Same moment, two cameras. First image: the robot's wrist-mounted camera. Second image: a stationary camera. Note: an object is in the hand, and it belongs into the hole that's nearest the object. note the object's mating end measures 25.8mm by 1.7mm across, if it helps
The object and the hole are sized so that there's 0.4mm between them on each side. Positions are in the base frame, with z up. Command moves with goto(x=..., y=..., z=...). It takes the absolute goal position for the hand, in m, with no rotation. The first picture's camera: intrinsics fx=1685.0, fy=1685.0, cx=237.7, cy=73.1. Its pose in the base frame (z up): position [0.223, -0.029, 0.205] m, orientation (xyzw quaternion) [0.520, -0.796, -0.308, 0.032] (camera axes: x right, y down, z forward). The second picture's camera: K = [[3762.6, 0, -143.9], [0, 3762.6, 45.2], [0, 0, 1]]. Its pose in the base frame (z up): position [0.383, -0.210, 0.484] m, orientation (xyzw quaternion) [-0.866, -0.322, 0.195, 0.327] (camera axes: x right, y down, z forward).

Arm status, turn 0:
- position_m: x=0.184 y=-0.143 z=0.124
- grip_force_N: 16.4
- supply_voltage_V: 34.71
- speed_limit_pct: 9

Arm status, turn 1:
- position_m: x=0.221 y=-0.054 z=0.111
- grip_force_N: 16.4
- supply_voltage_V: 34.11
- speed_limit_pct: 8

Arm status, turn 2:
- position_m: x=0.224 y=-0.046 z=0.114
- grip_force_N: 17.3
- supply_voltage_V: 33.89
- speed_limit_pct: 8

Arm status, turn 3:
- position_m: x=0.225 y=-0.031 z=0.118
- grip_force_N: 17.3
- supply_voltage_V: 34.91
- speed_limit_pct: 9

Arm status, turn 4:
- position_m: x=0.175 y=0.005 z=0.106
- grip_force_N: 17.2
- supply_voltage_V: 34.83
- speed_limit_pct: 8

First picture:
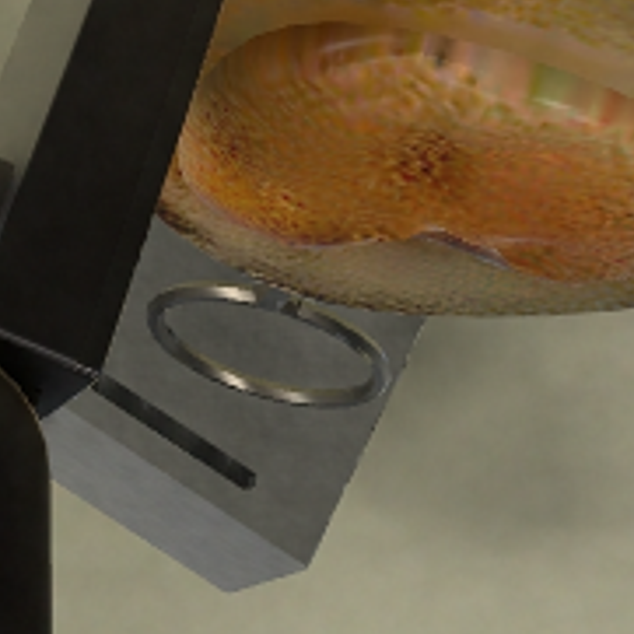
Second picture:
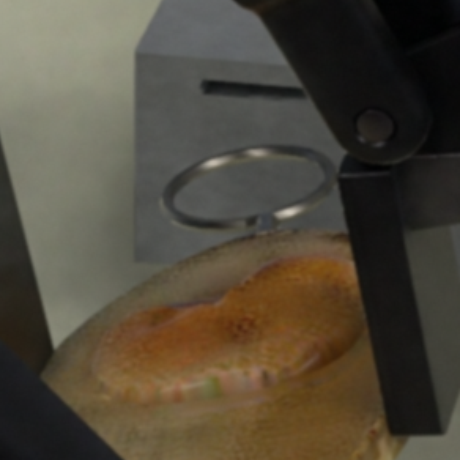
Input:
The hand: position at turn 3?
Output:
x=0.225 y=-0.031 z=0.118

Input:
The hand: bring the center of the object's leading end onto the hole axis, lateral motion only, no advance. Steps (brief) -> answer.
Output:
Now at x=0.175 y=0.005 z=0.106
Move by x=0.000 y=0.002 z=0.003
x: 0.175 + 0.000 = 0.175
y: 0.005 + 0.002 = 0.007
z: 0.106 + 0.003 = 0.109
Answer: goto(x=0.175, y=0.007, z=0.109)

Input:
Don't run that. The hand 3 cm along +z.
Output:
goto(x=0.175, y=0.005, z=0.136)
